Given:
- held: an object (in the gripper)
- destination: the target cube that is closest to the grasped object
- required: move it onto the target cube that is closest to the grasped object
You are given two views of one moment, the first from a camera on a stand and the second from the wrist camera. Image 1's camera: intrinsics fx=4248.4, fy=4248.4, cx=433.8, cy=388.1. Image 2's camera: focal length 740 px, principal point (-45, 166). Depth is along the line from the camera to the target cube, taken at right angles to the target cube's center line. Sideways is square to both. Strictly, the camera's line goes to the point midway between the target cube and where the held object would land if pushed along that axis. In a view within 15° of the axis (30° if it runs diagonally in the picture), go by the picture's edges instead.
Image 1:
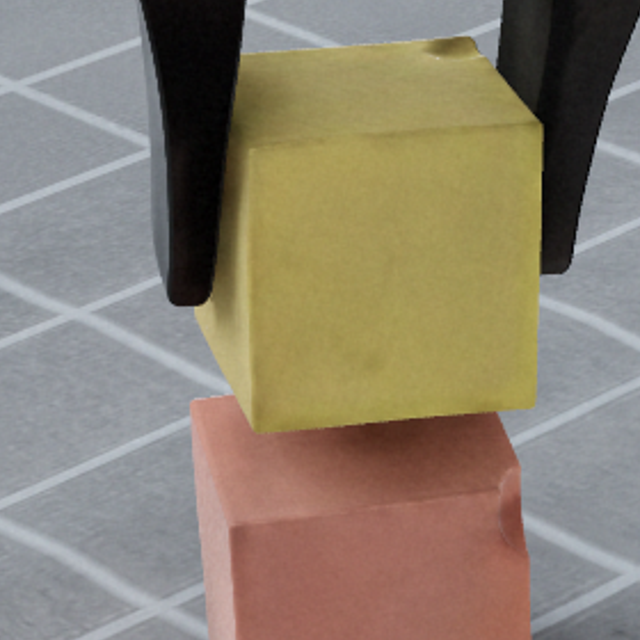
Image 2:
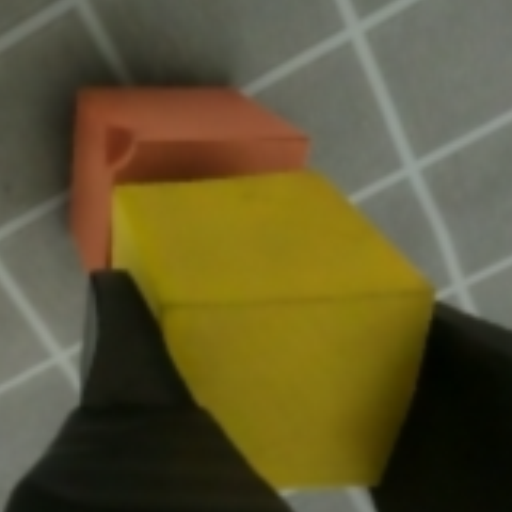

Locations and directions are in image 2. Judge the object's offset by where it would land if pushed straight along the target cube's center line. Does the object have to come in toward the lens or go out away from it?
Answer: in

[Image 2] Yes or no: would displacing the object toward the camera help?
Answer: Yes

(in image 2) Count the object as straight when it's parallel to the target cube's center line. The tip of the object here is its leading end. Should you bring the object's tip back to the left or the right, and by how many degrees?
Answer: The left, 5°

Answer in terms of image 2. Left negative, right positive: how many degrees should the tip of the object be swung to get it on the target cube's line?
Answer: -5°

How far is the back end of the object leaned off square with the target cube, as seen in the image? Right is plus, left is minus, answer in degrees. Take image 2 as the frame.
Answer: -5°

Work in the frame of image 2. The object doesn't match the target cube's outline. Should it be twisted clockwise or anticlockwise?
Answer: clockwise

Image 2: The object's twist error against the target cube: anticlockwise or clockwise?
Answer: The twist error is anticlockwise.

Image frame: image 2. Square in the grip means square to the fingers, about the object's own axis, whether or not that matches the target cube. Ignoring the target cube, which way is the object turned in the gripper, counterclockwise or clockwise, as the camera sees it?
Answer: It's turned counterclockwise in the gripper.

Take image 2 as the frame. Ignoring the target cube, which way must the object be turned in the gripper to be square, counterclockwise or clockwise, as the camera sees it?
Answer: It must be turned clockwise in the gripper.

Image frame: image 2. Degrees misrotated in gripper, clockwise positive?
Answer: -6°

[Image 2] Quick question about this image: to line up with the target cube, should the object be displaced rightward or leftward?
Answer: It should be displaced rightward.

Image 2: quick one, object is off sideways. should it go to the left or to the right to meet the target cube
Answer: to the right
